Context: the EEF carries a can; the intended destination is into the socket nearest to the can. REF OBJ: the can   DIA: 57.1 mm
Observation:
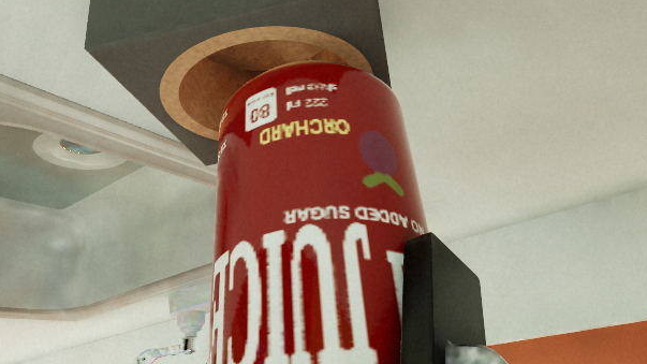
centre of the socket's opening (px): [268, 95]
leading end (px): [310, 111]
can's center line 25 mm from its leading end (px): [315, 178]
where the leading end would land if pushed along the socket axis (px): [307, 90]
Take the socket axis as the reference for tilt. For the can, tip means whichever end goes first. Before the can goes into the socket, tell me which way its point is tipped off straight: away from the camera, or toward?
Away
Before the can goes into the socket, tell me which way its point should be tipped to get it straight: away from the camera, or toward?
Toward
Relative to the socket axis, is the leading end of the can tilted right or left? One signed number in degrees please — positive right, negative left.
2
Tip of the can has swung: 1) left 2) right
2
